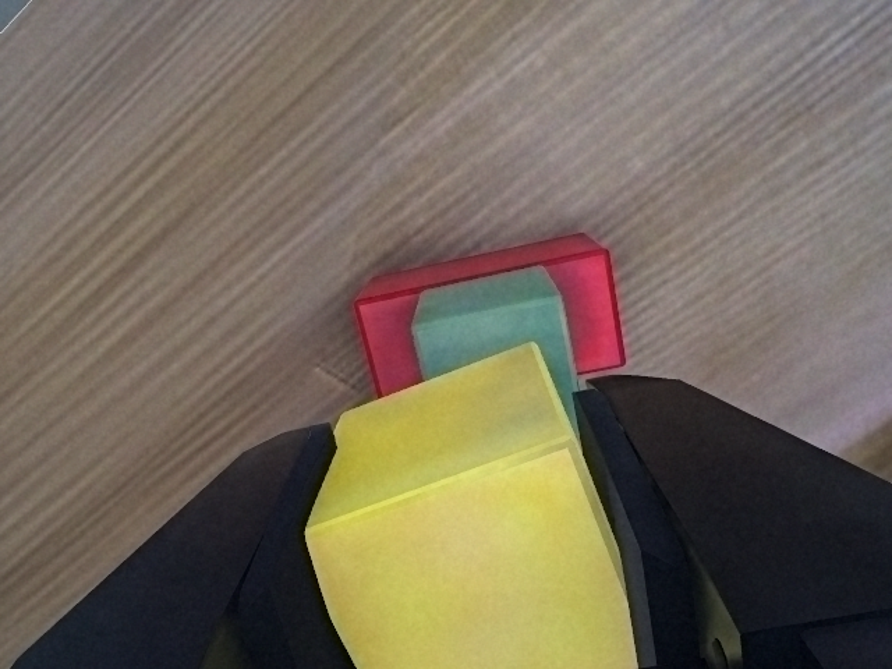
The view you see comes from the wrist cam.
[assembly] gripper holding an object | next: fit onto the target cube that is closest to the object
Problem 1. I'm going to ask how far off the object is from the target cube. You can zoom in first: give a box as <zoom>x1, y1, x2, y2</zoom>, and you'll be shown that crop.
<zoom>230, 179, 720, 669</zoom>
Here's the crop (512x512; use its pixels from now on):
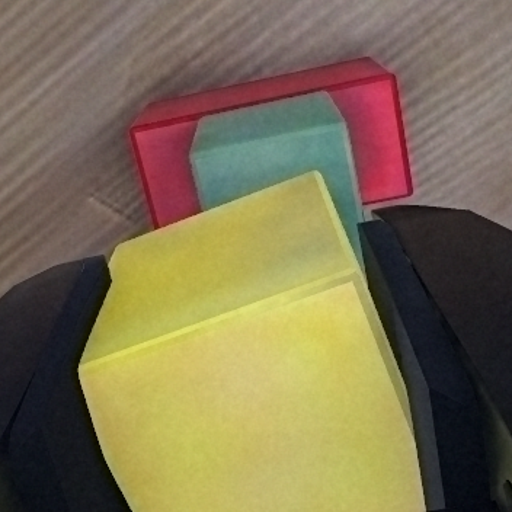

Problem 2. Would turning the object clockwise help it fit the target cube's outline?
Yes.

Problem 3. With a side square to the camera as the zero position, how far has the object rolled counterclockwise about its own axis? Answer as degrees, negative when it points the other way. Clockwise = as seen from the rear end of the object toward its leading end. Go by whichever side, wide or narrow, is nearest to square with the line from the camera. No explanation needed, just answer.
18

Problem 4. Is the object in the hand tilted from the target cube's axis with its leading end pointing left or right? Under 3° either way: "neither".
neither

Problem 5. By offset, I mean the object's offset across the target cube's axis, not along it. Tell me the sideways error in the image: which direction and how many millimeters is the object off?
Left, 5.4 mm

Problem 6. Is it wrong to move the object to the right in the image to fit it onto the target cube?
No

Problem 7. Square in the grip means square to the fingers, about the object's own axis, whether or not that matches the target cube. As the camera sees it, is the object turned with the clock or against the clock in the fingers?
against

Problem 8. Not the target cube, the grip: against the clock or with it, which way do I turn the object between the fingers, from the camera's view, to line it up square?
with

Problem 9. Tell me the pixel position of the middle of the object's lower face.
[254, 298]

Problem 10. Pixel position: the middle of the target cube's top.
[282, 212]

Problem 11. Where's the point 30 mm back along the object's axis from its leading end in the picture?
[263, 448]

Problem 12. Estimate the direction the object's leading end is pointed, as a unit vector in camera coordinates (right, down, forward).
[0.01, -0.28, 0.96]

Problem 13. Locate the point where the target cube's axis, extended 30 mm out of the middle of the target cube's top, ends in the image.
[292, 287]

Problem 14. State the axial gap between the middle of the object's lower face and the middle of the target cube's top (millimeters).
33.4 mm

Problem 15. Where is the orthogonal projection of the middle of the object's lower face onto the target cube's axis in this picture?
[294, 298]
